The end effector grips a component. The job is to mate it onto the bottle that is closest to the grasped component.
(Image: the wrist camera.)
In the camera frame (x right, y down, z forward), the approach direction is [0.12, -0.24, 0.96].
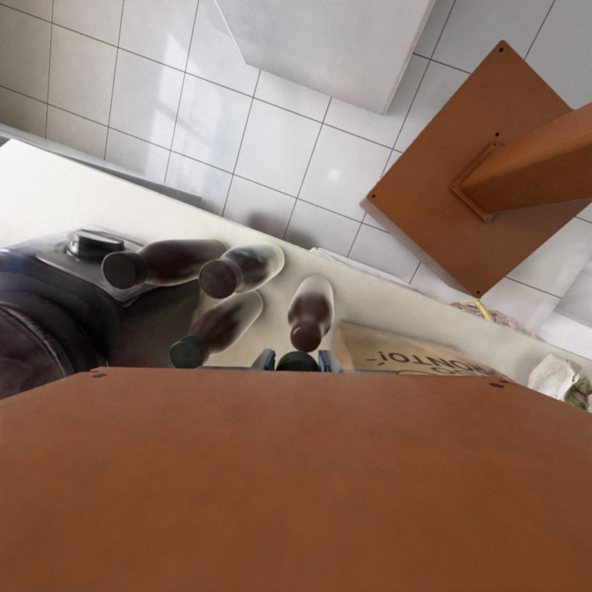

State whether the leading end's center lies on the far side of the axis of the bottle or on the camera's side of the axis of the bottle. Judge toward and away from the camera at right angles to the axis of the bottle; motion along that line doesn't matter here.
Far side
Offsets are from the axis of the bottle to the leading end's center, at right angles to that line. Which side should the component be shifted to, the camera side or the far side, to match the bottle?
The camera side, 14.6 mm.
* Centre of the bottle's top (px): (305, 340)
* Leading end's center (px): (297, 370)
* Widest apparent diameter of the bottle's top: 26 px
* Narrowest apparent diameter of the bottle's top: 24 px
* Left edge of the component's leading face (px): (277, 365)
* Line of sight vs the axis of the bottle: 25°
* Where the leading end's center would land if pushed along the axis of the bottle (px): (300, 356)
